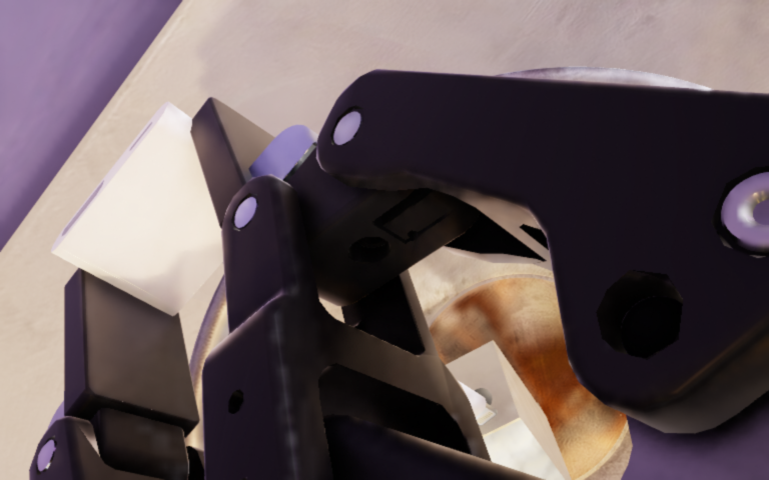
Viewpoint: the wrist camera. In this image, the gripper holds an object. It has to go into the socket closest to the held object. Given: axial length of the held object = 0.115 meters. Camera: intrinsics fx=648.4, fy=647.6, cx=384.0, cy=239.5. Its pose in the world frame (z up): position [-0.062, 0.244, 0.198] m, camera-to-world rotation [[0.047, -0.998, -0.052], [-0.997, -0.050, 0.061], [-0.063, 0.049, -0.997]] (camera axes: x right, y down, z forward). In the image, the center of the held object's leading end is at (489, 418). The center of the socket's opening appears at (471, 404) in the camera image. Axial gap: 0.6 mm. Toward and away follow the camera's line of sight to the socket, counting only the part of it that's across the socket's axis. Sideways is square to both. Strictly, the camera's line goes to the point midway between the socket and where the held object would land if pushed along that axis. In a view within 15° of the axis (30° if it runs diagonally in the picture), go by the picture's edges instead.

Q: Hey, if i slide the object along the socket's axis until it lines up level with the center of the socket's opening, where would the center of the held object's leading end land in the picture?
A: (490, 419)
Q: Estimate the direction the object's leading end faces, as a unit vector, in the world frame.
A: [-0.51, -0.69, -0.51]
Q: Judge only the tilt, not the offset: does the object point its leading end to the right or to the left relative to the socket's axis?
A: Right
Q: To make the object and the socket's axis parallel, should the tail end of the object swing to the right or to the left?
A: Right
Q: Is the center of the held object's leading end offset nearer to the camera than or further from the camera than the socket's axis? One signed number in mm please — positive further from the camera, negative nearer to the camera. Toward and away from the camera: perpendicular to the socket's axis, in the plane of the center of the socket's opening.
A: -9.2
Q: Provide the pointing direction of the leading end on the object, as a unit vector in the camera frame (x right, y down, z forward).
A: [0.70, 0.52, 0.49]
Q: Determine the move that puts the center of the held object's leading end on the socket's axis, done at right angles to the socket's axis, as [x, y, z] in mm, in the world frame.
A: [1.4, 4.7, -8.0]
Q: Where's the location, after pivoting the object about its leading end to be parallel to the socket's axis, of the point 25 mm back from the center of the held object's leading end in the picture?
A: (445, 359)
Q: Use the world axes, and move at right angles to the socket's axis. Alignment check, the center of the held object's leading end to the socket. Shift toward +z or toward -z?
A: -z
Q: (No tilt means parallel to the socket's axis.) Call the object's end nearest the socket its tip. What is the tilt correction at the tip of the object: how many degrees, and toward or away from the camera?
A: 3° toward the camera
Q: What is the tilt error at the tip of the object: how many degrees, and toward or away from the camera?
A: 3° away from the camera
